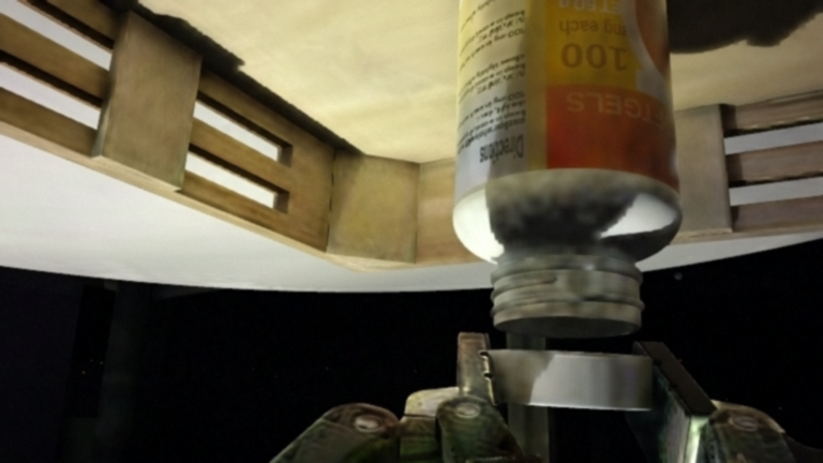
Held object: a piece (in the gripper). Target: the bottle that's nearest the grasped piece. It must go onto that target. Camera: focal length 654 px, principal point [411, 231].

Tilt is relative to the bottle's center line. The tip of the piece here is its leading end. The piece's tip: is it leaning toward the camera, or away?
toward
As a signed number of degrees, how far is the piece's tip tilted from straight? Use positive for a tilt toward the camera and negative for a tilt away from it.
+4°
